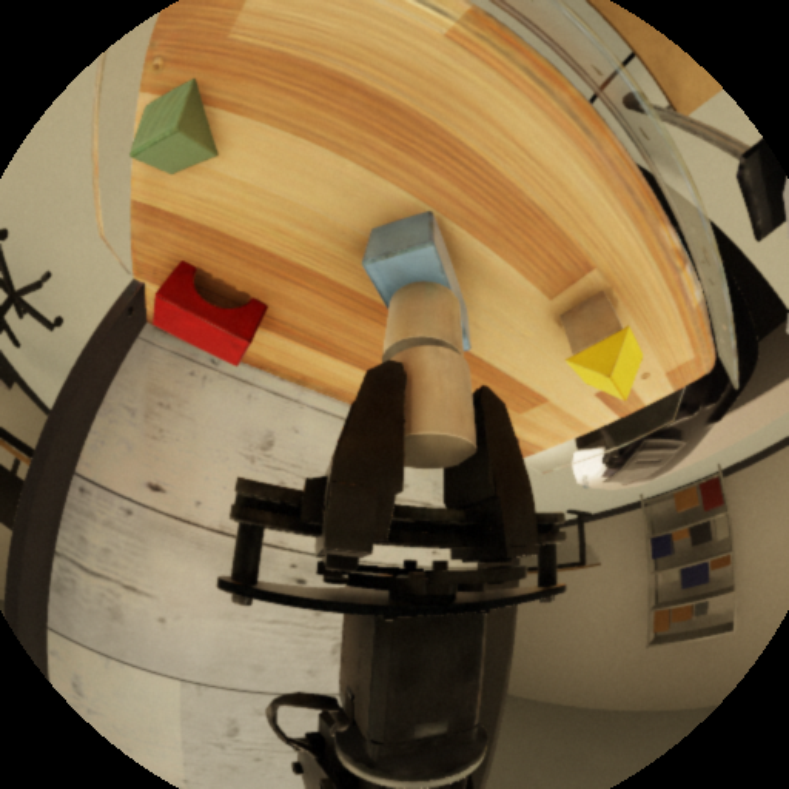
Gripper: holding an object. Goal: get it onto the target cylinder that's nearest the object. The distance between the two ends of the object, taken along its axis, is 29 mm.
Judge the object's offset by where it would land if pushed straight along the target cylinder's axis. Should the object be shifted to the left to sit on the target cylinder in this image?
Yes

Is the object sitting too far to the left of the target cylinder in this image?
No

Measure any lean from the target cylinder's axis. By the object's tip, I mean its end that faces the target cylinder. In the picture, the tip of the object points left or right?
left

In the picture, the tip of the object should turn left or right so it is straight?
right

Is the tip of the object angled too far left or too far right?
Too far left
